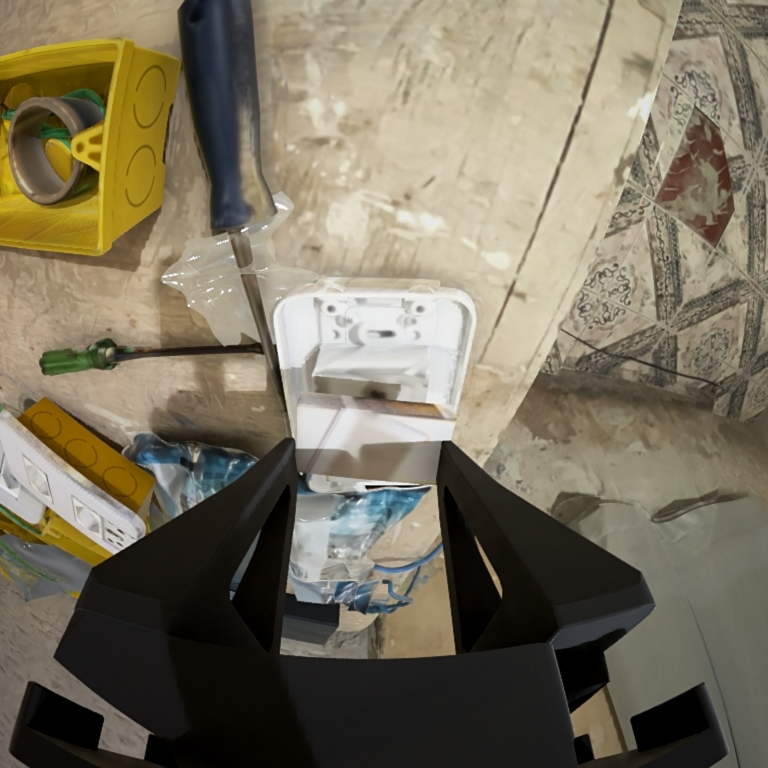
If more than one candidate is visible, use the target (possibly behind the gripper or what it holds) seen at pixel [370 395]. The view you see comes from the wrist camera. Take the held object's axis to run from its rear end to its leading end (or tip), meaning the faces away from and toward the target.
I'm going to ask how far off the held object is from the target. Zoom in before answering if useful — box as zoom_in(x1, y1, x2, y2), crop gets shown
zoom_in(270, 270, 530, 530)
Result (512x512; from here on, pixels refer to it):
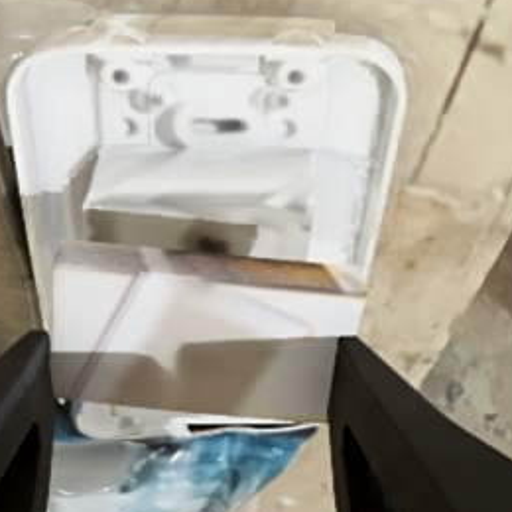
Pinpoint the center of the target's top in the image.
[197, 247]
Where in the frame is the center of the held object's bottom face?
[199, 327]
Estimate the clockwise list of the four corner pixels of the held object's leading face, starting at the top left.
[57, 235], [358, 266], [323, 404], [54, 380]
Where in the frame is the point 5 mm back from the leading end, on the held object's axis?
[200, 345]
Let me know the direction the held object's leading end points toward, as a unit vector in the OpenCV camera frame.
[-0.04, -0.44, 0.90]
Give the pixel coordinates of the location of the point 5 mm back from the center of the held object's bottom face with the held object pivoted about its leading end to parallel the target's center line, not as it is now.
[199, 351]
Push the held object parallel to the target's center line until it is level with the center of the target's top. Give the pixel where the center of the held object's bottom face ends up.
[201, 200]
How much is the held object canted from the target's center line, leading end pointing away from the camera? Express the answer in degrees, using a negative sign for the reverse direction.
13
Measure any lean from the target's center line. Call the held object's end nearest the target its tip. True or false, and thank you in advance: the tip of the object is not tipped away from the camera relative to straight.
False
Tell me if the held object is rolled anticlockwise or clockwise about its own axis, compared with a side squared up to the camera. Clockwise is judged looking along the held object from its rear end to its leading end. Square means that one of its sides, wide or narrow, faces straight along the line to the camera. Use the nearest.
clockwise
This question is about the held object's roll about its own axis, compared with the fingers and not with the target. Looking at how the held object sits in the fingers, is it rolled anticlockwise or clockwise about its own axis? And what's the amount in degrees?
6° clockwise
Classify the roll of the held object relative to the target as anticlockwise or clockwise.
clockwise
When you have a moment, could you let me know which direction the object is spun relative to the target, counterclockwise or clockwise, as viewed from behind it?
Clockwise
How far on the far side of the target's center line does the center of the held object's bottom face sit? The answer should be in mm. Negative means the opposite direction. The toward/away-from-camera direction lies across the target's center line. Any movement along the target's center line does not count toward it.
-12.1
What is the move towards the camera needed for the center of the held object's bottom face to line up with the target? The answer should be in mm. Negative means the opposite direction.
-12.1
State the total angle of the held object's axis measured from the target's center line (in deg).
13
